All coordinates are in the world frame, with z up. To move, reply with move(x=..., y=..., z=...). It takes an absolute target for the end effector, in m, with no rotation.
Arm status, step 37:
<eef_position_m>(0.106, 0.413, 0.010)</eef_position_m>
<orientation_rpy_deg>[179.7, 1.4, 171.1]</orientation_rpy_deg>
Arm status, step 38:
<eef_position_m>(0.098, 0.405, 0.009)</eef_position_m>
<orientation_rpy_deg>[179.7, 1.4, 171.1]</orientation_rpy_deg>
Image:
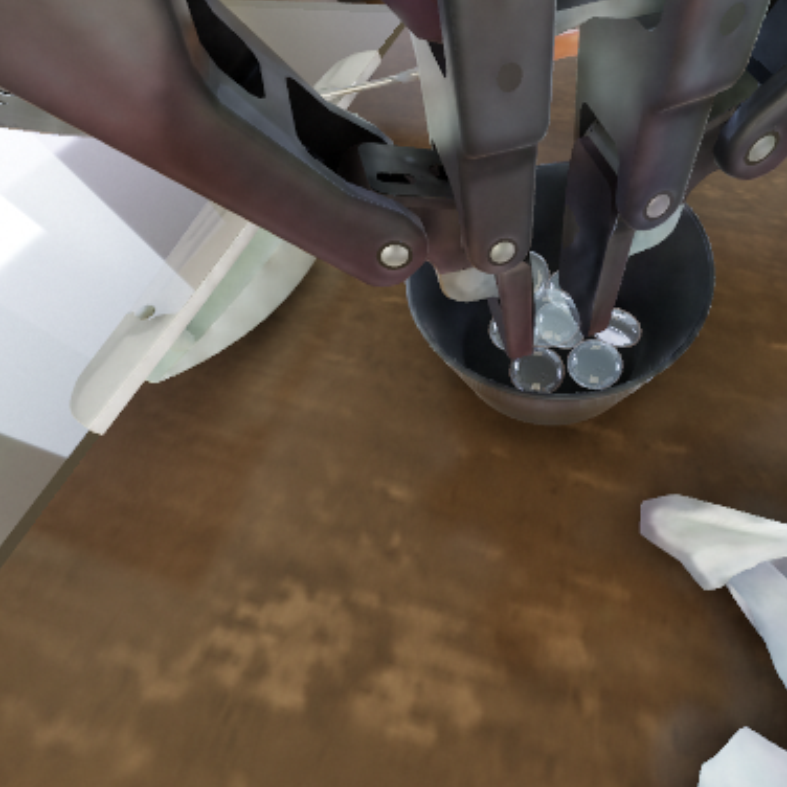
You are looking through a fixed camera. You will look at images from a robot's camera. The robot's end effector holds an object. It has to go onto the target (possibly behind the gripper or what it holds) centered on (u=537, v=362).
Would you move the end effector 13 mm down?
move(x=0.098, y=0.405, z=-0.004)
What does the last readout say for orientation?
[179.7, 1.4, 171.1]
